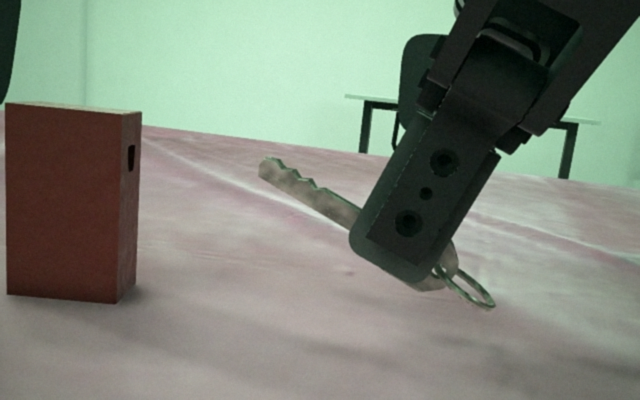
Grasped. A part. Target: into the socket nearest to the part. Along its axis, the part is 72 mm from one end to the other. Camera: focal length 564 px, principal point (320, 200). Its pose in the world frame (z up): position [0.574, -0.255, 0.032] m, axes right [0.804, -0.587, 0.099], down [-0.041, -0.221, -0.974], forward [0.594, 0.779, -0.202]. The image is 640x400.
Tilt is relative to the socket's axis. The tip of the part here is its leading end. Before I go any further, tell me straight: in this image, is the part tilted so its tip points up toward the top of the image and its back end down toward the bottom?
Yes
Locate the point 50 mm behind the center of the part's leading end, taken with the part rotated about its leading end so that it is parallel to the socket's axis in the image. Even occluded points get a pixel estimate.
(446, 182)
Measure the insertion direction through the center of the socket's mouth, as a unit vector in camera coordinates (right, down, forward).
[-1.00, -0.10, -0.02]
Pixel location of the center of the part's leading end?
(261, 164)
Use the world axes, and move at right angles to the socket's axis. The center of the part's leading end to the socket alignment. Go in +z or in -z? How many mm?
-z, 2.0 mm
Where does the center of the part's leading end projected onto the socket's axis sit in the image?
(260, 171)
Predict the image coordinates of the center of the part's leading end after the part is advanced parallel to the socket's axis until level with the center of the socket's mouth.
(130, 151)
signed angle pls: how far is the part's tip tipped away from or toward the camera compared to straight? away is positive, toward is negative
+8°
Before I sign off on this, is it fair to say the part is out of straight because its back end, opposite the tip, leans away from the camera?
No
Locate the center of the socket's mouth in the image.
(131, 158)
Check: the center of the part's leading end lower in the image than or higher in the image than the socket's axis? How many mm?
Higher, 1.8 mm
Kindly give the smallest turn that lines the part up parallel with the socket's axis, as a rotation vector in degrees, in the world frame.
[-14, -19, 11]
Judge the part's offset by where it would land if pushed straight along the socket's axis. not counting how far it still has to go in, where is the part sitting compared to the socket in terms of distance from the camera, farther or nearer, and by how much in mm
nearer, 1.5 mm
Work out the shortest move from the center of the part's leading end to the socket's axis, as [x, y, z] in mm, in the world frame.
[0.7, 0.9, -2.0]
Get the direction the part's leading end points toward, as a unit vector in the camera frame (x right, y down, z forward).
[-0.86, -0.51, 0.09]
